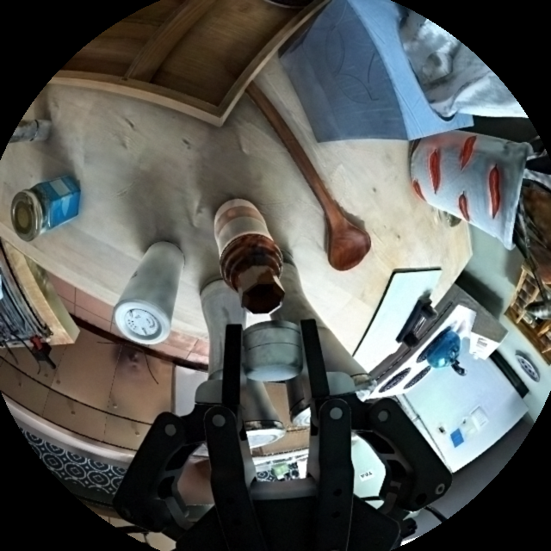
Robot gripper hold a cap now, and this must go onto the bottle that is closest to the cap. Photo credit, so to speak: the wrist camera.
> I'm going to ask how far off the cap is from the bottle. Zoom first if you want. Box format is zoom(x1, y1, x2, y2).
zoom(190, 240, 330, 380)
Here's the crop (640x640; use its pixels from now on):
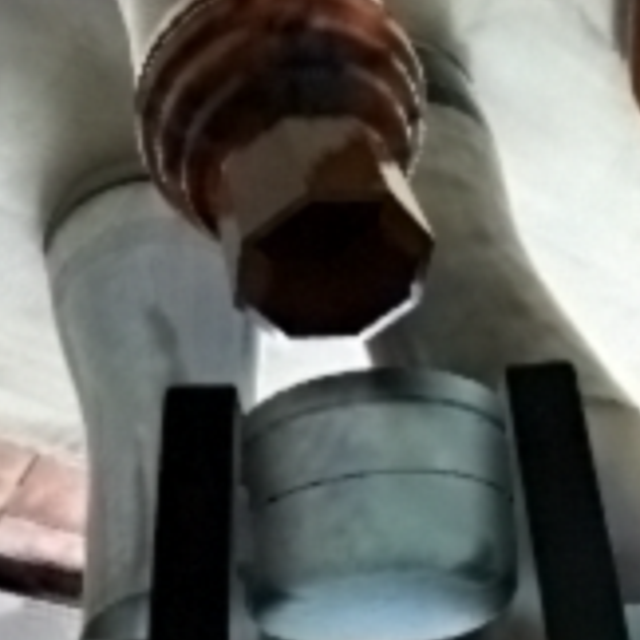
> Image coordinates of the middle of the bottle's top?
[334, 273]
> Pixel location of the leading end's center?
[373, 435]
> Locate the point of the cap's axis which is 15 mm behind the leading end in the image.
[381, 566]
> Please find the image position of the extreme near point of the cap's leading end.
[341, 366]
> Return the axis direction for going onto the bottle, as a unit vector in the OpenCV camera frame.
[-0.25, -0.52, 0.81]
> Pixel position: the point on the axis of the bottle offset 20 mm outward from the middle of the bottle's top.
[376, 396]
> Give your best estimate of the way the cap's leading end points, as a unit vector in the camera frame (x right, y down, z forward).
[-0.06, -0.72, 0.69]
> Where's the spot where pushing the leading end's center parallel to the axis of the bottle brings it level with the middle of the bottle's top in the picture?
[337, 326]
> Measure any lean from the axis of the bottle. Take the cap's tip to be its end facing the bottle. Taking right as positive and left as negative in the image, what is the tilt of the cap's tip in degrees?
13°
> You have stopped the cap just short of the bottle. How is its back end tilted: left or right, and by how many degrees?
Left, 13°
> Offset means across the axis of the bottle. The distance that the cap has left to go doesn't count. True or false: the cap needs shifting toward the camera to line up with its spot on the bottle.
True
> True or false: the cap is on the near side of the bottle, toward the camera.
False
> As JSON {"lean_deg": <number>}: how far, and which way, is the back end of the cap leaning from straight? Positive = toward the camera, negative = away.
{"lean_deg": -11}
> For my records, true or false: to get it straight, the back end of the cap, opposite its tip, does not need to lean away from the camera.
True
